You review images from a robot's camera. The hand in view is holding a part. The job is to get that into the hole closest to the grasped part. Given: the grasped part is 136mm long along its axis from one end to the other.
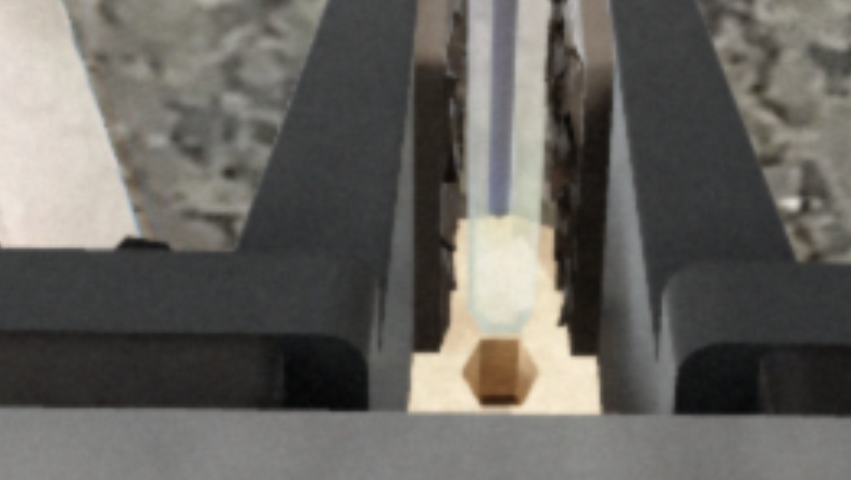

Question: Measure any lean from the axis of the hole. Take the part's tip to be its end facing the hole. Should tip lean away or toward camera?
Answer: away
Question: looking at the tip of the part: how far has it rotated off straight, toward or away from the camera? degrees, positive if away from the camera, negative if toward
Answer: -9°
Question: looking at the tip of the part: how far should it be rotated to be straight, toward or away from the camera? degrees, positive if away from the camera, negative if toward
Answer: +9°
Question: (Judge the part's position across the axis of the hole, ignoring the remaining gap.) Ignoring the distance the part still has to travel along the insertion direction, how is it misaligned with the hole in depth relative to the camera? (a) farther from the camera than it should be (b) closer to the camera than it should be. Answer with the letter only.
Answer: a
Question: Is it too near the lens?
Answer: No
